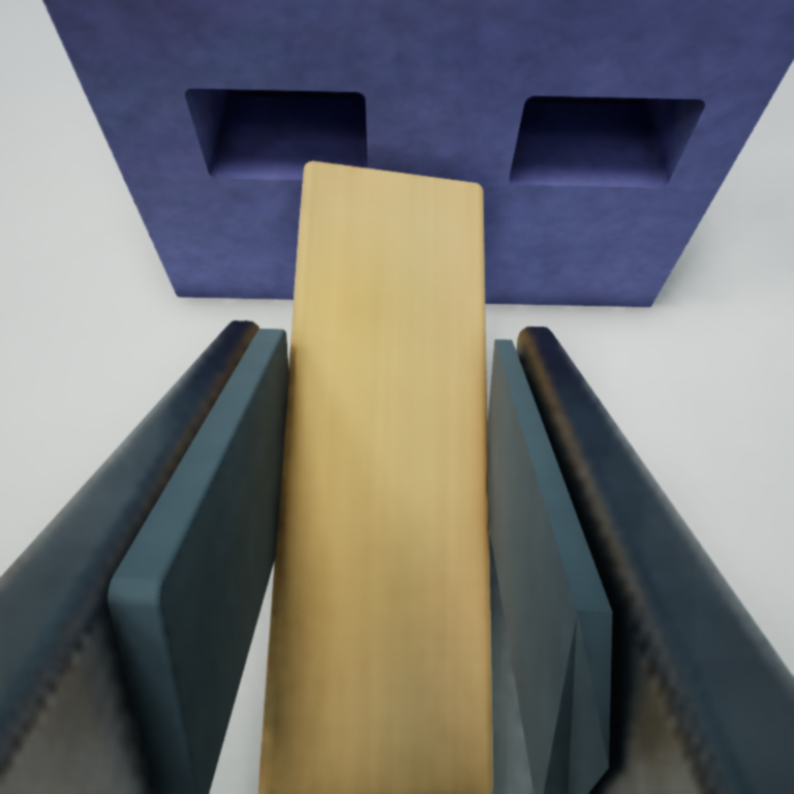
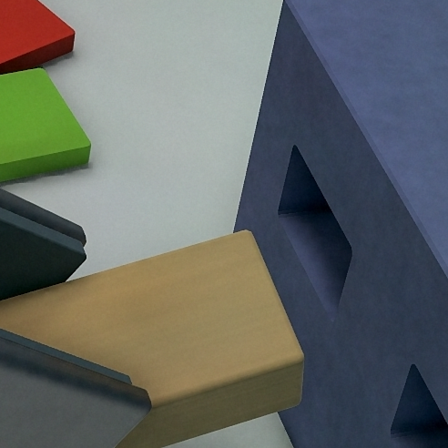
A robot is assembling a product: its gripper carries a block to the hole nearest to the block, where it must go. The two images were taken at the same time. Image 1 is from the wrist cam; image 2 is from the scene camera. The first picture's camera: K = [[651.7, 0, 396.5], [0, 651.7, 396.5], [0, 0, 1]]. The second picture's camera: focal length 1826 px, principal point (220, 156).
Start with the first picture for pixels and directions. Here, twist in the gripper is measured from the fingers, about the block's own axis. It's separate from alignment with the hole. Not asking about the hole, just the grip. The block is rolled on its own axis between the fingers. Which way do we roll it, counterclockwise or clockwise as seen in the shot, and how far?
Counterclockwise, 11.1°
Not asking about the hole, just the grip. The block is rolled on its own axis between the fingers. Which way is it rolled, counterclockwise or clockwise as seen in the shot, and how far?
Clockwise, 11.1°
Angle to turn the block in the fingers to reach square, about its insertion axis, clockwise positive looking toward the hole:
-11.1°
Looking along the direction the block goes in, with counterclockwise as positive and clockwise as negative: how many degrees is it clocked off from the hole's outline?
-10.4°
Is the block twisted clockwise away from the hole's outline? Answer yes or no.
Yes
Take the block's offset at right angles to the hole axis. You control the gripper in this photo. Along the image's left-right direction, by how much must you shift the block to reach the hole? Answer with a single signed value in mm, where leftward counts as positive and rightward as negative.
+16.4 mm
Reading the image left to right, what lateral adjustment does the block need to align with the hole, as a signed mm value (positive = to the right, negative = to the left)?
-16.4 mm
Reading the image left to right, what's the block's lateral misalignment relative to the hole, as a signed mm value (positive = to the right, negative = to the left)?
+16.4 mm
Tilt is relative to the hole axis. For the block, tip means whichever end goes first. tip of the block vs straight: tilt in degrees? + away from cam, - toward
-12.8°
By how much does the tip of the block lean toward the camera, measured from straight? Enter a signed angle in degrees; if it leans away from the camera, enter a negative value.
12.8°
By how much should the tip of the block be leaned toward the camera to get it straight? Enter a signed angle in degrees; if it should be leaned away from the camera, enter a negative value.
-12.8°
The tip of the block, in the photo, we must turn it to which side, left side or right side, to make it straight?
right
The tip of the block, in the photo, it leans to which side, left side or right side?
left
